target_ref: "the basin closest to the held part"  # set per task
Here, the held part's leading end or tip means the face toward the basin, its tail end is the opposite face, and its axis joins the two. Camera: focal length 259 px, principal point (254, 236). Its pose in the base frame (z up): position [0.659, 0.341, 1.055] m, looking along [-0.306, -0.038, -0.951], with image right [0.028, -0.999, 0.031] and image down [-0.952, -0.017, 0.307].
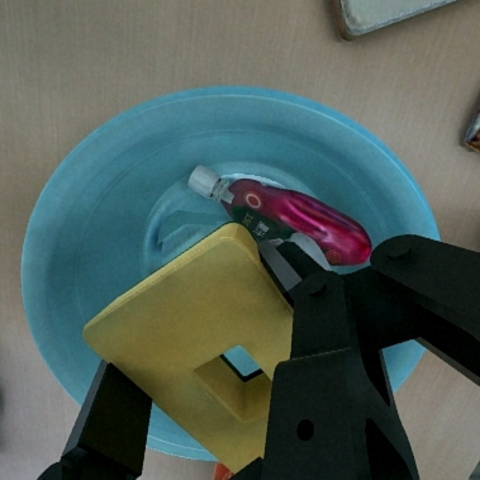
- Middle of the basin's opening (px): (237, 312)
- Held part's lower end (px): (241, 339)
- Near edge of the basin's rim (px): (244, 122)
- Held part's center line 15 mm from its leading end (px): (240, 365)
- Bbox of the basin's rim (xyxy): [55, 124, 410, 435]
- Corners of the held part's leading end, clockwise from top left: (111, 299), (238, 213), (353, 374), (243, 431)
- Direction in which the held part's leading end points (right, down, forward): [-0.03, -0.32, 0.95]
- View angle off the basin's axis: 34 degrees
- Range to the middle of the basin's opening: 16.6 cm
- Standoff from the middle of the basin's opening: 38 mm
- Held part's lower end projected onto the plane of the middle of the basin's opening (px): (242, 297)

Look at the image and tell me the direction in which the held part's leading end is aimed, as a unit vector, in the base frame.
[0.01, 0.00, -1.00]

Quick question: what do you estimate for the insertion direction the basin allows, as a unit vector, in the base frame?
[0.00, 0.00, -1.00]

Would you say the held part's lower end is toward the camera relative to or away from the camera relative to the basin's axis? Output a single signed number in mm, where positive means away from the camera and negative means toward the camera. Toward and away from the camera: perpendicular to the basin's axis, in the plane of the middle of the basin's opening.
-11

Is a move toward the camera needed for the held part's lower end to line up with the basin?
No

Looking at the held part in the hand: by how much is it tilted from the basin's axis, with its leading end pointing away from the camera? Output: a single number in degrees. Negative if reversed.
-1

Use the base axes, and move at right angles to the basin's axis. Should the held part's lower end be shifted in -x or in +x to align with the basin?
-x
